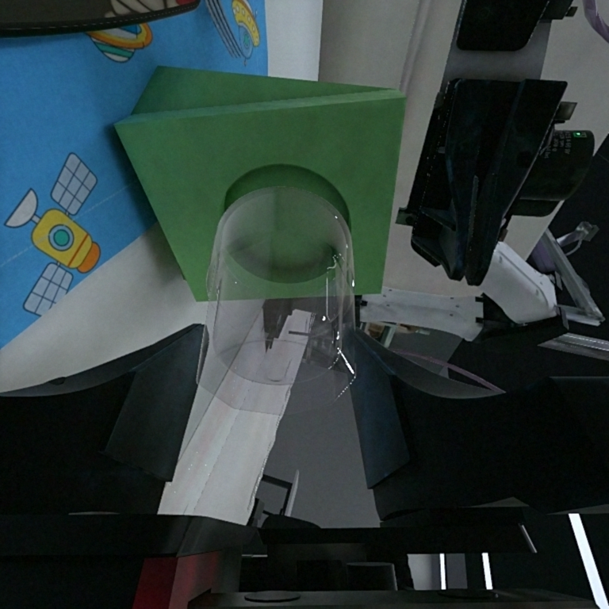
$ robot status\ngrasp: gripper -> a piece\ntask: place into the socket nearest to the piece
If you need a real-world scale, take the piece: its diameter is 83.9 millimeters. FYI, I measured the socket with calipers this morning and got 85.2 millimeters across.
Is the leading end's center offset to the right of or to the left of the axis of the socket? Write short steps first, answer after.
Leading end at (284, 251), socket at (284, 232)
Gap along the axis ≈ 13.3 mm
Pushed straight in, it lands at (285, 240)
Its miss has a component of 1.9 px right
Scale that way ≈ 1.54 px/mm
Offset = 1.9 / 1.54 = 1.2 mm
So: right
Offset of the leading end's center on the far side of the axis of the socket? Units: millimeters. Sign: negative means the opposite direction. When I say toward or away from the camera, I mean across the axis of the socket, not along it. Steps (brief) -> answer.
Leading end at (284, 251), socket at (284, 232)
Gap along the axis ≈ 13.3 mm
Pushed straight in, it lands at (285, 240)
Its miss has a component of 7.2 px to the far side
Scale that way ≈ 1.34 px/mm
Offset = 7.2 / 1.34 = 5.4 mm
So: 5.4
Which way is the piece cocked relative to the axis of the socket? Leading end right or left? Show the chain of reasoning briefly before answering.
Leading end at (284, 251)
50 mm back along its center line: (280, 309)
If it were straight, that would be at (276, 308)
The difference has a component of 3.7 px right
At about 1.99 px/mm, that's 3.7 / 1.99 = 1.9 mm
Its back end leans asin(1.9 / 50) = 2° that way, so its leading end points left
So: left
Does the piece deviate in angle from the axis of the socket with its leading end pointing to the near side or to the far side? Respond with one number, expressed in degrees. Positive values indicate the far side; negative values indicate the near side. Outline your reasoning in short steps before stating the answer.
If it were straight, the piece would be seen about 34° from end-on
It's seen about 35° from end-on
Its back end leans 35 - 34 = 1° to the far side, so its leading end points to the near side
So: -1
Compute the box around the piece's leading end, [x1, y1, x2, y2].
[216, 185, 351, 299]
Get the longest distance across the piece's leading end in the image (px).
136
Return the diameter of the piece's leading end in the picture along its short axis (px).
114
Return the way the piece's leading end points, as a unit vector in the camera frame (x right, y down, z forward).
[-0.01, -0.71, 0.71]
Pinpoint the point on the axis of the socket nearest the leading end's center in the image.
(283, 244)
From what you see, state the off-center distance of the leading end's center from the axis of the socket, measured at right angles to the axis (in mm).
5.5
